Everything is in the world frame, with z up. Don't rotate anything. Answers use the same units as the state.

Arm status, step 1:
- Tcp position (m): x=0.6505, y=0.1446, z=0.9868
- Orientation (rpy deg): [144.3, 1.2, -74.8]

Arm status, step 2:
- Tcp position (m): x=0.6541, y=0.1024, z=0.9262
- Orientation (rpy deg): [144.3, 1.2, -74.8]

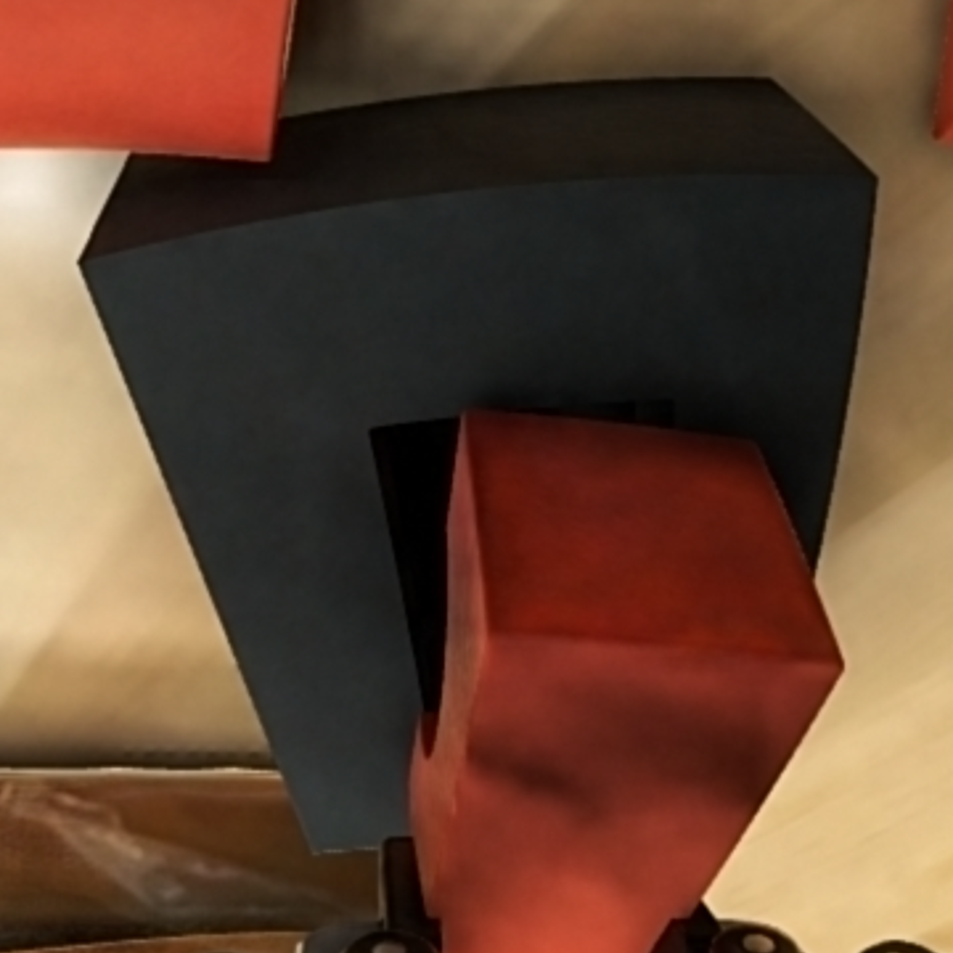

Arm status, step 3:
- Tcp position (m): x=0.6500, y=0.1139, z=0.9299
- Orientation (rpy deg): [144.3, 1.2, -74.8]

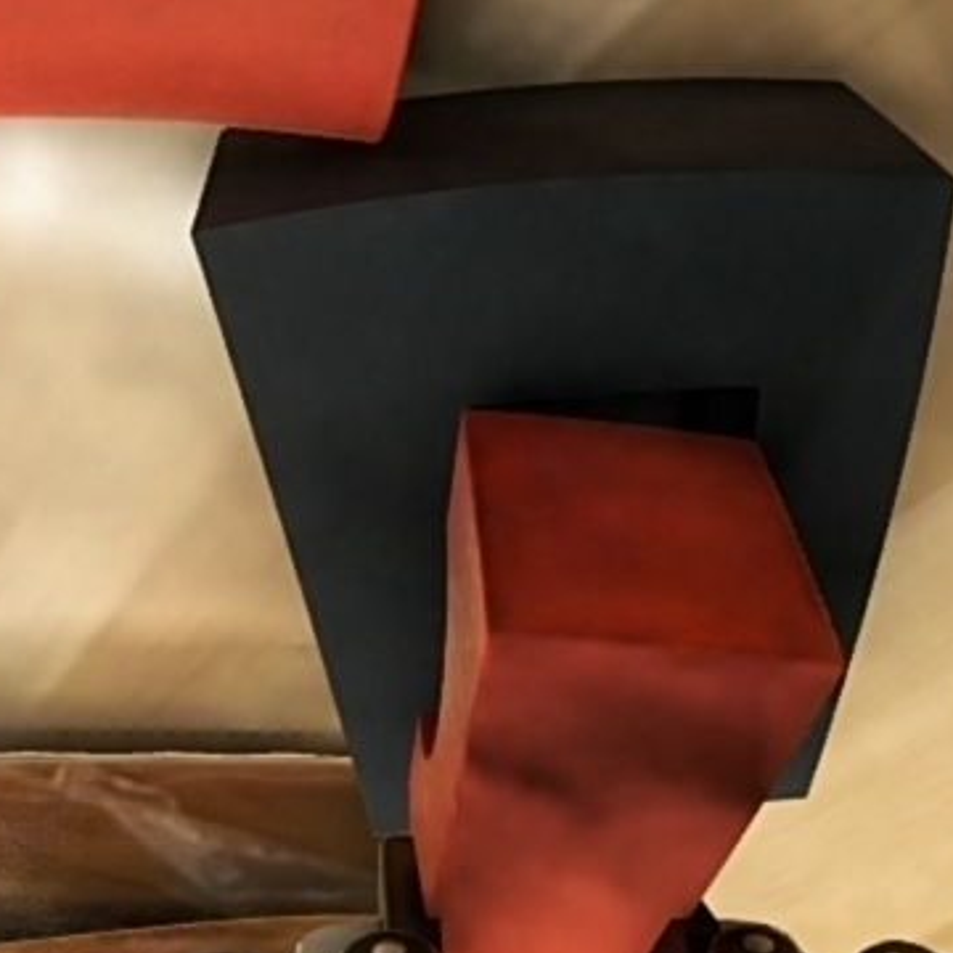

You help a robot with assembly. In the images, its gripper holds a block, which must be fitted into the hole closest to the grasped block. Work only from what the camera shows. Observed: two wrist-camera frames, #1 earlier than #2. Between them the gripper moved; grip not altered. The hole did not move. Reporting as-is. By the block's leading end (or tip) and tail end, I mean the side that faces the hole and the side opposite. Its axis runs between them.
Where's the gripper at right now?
x=0.6500, y=0.1139, z=0.9299

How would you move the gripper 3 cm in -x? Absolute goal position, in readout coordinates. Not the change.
x=0.6200, y=0.1139, z=0.9299

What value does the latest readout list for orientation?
[144.3, 1.2, -74.8]
